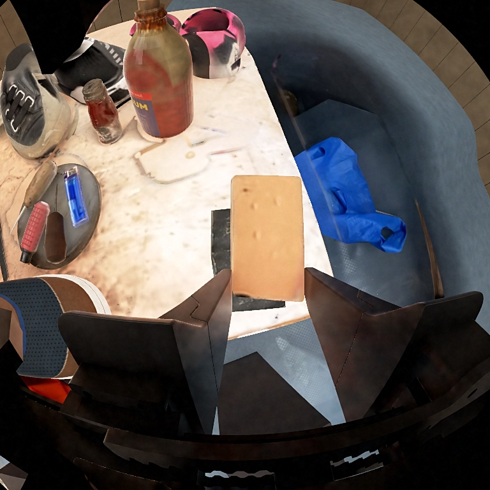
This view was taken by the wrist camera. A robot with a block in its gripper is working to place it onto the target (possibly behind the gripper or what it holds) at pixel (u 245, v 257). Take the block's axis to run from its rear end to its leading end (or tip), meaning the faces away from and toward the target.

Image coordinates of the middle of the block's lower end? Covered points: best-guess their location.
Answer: (263, 235)
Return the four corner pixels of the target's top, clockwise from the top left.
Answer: (206, 208), (271, 204), (286, 306), (217, 316)
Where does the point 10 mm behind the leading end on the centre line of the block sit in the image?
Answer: (266, 232)
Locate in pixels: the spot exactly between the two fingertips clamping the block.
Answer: (265, 278)
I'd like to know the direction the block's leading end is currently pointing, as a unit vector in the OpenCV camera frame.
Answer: [-0.07, 0.08, 0.99]
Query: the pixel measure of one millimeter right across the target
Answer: 1.0
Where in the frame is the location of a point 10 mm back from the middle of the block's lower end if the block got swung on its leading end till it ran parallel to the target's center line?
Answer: (268, 229)
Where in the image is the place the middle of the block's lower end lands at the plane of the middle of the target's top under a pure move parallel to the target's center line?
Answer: (238, 266)
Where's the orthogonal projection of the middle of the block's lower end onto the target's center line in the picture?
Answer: (276, 217)
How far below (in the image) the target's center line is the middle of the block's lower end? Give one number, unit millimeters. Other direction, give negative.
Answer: 10.1
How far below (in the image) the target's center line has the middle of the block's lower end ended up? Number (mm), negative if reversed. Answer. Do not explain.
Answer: 10.1
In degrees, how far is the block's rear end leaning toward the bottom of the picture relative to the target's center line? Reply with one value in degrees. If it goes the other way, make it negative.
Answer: 9
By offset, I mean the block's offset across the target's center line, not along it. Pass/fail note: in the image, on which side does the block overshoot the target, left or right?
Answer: Left
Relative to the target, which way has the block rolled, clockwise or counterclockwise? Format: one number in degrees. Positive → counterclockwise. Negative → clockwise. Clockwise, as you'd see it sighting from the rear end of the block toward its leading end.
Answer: -5
